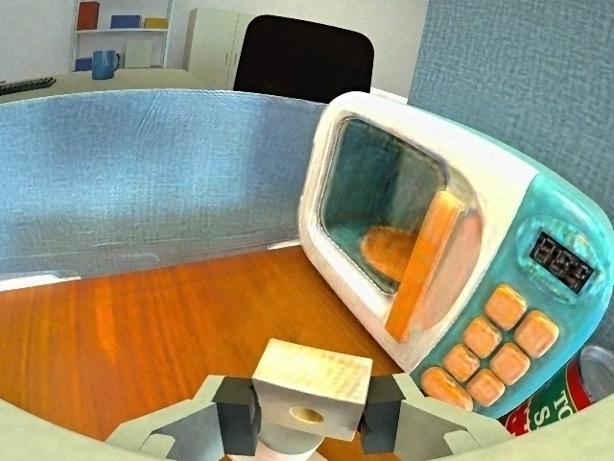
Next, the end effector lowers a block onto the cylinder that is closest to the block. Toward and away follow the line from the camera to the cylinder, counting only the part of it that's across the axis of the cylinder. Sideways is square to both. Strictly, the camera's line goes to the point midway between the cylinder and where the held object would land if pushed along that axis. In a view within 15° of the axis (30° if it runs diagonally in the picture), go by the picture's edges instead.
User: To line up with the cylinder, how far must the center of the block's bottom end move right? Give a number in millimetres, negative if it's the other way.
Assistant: -6.2

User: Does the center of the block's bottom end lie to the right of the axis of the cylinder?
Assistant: Yes

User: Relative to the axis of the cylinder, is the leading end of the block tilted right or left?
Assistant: Right

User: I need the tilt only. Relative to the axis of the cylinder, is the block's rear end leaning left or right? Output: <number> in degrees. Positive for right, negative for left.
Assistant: -11

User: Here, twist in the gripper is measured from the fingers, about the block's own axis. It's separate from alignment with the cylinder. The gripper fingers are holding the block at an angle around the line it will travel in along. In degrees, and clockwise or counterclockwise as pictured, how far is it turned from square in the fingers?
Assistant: 16 degrees, clockwise

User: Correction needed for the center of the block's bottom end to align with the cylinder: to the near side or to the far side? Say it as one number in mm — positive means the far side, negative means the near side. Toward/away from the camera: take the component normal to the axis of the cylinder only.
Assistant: 0.1

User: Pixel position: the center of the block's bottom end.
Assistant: (312, 414)

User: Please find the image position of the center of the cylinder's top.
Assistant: (289, 419)

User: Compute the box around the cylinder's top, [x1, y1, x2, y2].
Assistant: [249, 385, 328, 455]

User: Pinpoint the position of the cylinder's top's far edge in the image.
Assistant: (305, 390)

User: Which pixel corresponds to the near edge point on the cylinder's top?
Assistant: (271, 451)

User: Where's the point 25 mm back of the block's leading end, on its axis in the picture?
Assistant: (313, 377)

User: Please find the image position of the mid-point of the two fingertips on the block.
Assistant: (308, 396)

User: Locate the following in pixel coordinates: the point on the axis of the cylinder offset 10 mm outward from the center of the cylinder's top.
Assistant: (294, 408)

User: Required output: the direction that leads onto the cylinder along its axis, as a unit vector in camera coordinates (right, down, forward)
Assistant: [-0.21, 0.82, 0.53]

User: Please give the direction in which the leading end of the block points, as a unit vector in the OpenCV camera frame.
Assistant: [0.00, 0.85, 0.53]

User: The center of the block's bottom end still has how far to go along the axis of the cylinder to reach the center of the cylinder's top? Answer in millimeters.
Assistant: 12.5 mm

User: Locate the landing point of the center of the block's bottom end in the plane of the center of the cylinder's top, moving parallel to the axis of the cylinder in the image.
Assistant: (304, 426)

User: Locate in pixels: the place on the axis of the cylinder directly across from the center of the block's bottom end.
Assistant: (295, 405)
